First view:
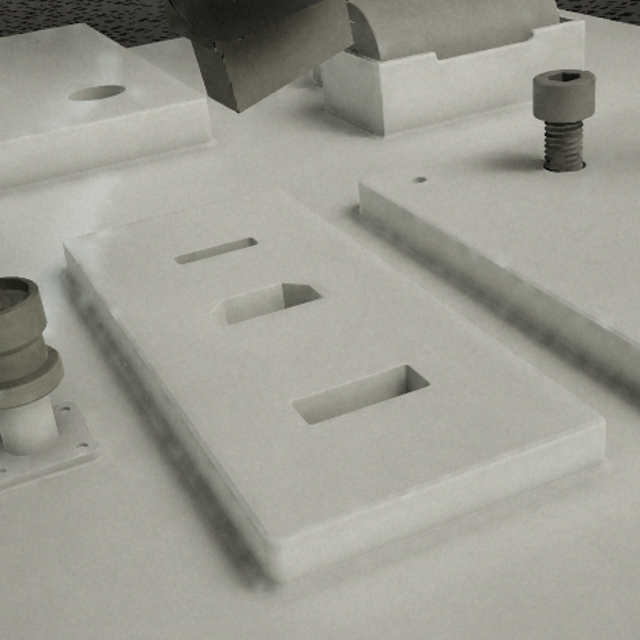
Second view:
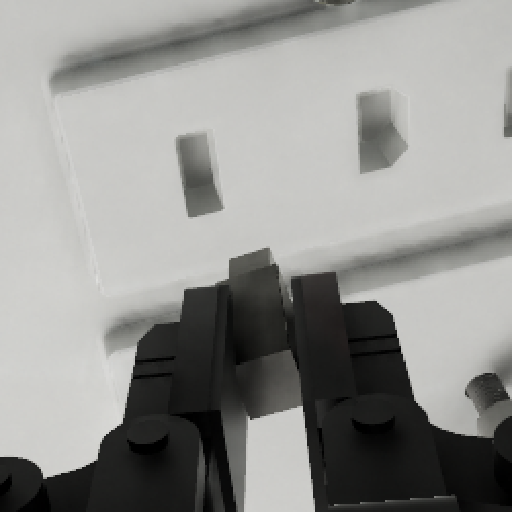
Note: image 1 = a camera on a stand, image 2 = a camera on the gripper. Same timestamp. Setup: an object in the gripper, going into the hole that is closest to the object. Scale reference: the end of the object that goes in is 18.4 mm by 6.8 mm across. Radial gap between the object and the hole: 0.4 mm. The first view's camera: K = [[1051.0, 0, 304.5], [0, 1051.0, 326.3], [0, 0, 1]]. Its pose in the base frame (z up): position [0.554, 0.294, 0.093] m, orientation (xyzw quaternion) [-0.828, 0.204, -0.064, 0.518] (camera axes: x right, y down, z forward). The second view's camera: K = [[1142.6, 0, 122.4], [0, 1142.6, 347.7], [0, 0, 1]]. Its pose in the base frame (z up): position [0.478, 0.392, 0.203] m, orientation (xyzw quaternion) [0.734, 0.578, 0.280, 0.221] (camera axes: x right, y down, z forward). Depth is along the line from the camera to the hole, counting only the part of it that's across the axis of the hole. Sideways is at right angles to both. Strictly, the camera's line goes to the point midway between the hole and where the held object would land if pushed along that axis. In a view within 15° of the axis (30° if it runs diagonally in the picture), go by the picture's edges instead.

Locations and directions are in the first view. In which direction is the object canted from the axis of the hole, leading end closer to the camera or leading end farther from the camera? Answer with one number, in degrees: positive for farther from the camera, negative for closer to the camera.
16
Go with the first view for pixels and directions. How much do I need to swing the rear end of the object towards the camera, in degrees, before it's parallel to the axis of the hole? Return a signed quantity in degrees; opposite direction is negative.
-16
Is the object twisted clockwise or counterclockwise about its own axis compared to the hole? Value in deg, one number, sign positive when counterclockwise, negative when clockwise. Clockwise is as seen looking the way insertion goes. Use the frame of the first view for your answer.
12
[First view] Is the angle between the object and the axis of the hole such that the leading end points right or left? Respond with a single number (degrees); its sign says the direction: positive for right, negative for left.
6
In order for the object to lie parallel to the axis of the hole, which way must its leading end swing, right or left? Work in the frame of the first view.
Left
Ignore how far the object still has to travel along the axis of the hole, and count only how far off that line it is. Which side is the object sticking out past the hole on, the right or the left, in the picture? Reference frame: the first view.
left
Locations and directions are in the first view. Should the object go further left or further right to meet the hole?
right
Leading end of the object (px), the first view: (281, 69)
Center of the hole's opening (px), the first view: (359, 392)
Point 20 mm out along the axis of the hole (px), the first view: (347, 267)
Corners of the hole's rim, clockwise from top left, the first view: (288, 400), (406, 363), (431, 384), (309, 424)
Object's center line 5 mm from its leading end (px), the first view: (272, 33)
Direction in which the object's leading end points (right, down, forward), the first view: [0.20, 0.70, 0.68]
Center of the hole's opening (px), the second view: (200, 174)
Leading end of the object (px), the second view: (268, 300)
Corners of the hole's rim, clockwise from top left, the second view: (174, 137), (213, 128), (224, 210), (188, 218)
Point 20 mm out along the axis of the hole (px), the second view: (222, 232)
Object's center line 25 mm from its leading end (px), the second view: (269, 383)
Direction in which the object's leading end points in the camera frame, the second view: [0.10, -0.52, 0.85]
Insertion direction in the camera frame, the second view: [-0.16, -0.65, 0.75]
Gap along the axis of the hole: 48 mm
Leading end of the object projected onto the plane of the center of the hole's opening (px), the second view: (206, 148)
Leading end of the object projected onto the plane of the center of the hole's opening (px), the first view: (319, 397)
